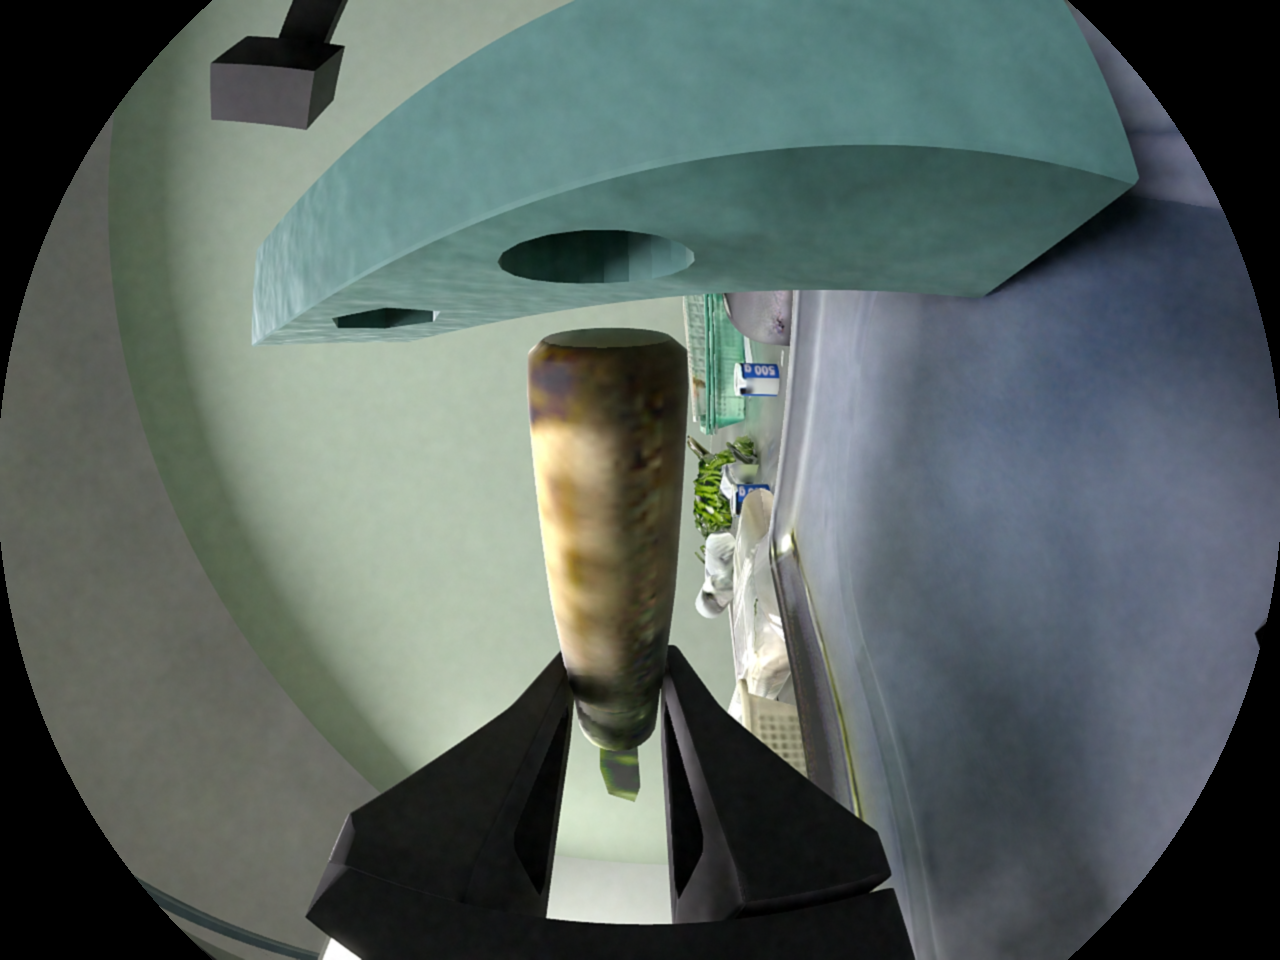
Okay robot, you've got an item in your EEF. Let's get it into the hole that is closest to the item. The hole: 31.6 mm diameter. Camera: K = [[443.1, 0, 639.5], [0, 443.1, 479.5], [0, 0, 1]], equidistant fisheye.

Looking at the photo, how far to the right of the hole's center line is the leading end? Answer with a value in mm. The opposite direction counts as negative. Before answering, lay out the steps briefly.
Leading end at [607, 336], hole at [596, 262]
Gap along the axis ≈ 12.9 mm
Pushed straight in, it lands at [606, 257]
Its miss has a component of 10.3 px right
Scale that way ≈ 6.26 px/mm
Offset = 10.3 / 6.26 = 1.6 mm
Final answer: 1.6

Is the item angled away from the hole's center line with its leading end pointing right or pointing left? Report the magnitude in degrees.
0°

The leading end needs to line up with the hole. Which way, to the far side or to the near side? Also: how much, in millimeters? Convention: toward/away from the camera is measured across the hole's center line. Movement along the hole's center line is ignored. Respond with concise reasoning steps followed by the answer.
Leading end at [607, 336], hole at [596, 262]
Gap along the axis ≈ 12.9 mm
Pushed straight in, it lands at [606, 257]
Its miss has a component of 4.5 px to the near side
Scale that way ≈ 1.68 px/mm
Offset = 4.5 / 1.68 = 2.7 mm
Final answer: far side, 2.7 mm

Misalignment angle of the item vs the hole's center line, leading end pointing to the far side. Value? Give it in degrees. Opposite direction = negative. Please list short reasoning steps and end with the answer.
If it were straight, the item would be seen about 84° from end-on
It's seen about 99° from end-on
Its back end leans 99 - 84 = 15° to the far side, so its leading end points to the near side
Final answer: -15

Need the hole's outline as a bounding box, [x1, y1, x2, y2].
[499, 229, 694, 283]

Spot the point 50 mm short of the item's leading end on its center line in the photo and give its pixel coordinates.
[612, 587]

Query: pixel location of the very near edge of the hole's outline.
[594, 229]

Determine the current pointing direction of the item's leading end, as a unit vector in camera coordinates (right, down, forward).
[0.01, -0.89, -0.46]

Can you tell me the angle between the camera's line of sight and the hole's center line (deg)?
74°

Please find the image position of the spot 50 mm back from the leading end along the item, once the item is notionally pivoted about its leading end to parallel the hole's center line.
[616, 627]
